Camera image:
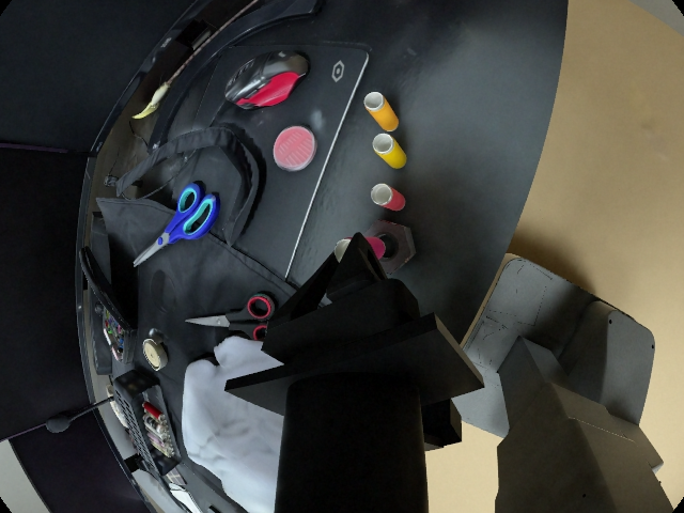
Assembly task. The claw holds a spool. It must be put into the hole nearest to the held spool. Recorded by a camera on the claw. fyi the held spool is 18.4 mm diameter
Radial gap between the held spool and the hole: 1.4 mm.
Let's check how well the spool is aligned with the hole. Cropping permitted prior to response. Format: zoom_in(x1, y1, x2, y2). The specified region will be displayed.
zoom_in(340, 190, 450, 300)
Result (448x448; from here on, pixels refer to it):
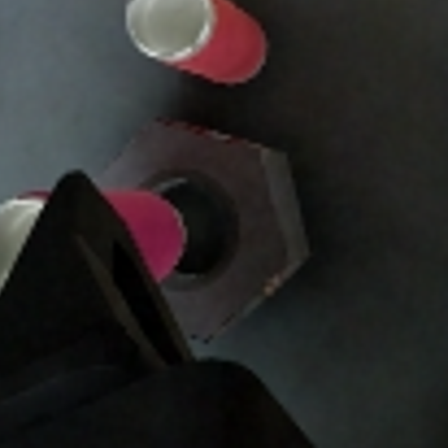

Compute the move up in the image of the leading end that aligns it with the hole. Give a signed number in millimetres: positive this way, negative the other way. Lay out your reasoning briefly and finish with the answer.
Leading end at (144, 236), hole at (180, 230)
Gap along the axis ≈ 20.0 mm
Pushed straight in, it lands at (171, 232)
Its miss has a component of 1.4 px down in the image
Scale that way ≈ 4.72 px/mm
Offset = 1.4 / 4.72 = 0.3 mm
Final answer: 0.3

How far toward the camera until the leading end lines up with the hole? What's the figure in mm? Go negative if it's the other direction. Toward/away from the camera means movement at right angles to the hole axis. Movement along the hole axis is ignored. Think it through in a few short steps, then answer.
Leading end at (144, 236), hole at (180, 230)
Gap along the axis ≈ 20.0 mm
Pushed straight in, it lands at (171, 232)
Its miss has a component of 9.0 px away from the camera
Scale that way ≈ 4.53 px/mm
Offset = 9.0 / 4.53 = 2.0 mm
Final answer: 2.0

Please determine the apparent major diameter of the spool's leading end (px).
86 px

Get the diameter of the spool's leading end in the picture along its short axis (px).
81 px

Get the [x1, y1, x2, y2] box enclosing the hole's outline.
[132, 180, 228, 279]

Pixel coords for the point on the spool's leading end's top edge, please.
(138, 194)

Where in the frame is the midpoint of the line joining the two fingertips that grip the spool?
(51, 229)

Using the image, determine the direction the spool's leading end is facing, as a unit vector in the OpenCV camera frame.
[0.42, -0.07, 0.90]

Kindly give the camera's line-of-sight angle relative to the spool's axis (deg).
18°

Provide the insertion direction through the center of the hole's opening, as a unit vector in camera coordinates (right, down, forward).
[0.39, -0.07, 0.92]

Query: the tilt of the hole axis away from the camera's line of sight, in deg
15°
